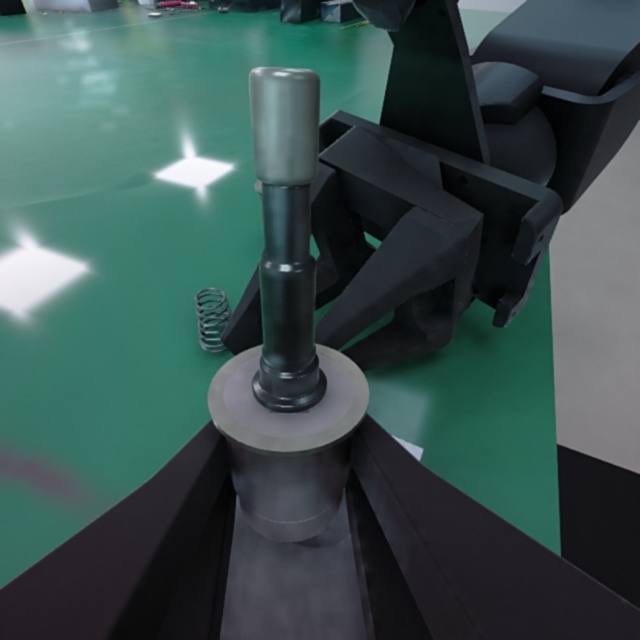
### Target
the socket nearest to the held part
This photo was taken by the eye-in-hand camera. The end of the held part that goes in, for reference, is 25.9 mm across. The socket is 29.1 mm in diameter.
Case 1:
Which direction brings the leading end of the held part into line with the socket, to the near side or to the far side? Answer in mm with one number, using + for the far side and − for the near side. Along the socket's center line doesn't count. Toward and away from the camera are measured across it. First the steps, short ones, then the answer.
Lower end at (291, 490), socket at (316, 487)
Gap along the axis ≈ 12.2 mm
Pushed straight in, it lands at (292, 508)
Its miss has a component of 21.8 px to the near side
Scale that way ≈ 3.89 px/mm
Offset = 21.8 / 3.89 = 5.6 mm
Final answer: 5.6

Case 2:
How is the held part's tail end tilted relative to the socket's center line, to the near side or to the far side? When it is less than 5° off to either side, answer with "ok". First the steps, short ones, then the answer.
Lower end at (291, 490)
50 mm back along its center line: (288, 307)
If it were straight, that would be at (285, 352)
The difference has a component of 50.0 px to the far side
At about 4.56 px/mm, that's 50.0 / 4.56 = 11.0 mm
Its tail end leans asin(11.0 / 50) = 13° that way, so its lower end points to the near side
Final answer: far side

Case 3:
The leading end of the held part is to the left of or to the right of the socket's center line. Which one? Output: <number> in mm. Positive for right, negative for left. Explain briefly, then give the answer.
Lower end at (291, 490), socket at (316, 487)
Gap along the axis ≈ 12.2 mm
Pushed straight in, it lands at (292, 508)
Its miss has a component of 23.5 px left
Scale that way ≈ 3.75 px/mm
Offset = 23.5 / 3.75 = 6.3 mm
Final answer: -6.3
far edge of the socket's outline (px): (315, 437)
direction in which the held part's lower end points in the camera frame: [-0.03, 0.85, 0.52]
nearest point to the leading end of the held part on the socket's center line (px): (317, 467)
